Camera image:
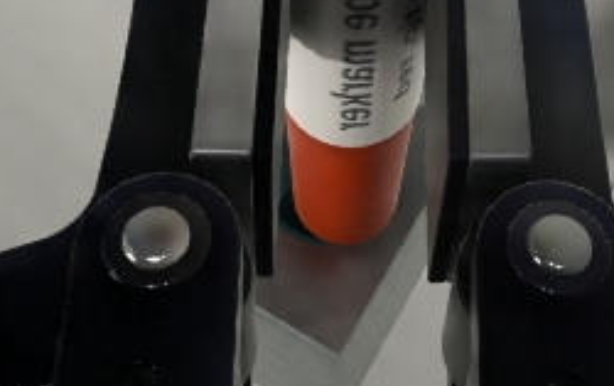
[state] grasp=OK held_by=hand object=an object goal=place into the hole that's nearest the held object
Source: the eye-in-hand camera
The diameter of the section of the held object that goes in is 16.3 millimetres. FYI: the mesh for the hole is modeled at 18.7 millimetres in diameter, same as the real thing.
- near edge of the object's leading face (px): x=344, y=246
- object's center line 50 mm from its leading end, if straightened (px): x=354, y=24
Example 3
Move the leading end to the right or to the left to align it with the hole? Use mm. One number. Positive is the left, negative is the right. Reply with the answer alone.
2.8
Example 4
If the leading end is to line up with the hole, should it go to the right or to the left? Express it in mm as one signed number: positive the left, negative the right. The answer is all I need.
2.8
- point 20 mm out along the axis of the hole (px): x=329, y=119
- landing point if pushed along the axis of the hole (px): x=345, y=200
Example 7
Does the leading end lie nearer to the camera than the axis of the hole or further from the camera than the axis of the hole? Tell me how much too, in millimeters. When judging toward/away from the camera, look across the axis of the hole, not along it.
nearer, 3.3 mm
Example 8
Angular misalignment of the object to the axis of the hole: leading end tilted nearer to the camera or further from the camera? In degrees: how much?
0 degrees
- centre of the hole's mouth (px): x=327, y=178
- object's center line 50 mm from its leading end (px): x=354, y=22
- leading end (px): x=345, y=195
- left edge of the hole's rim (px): x=266, y=177
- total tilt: 0 degrees
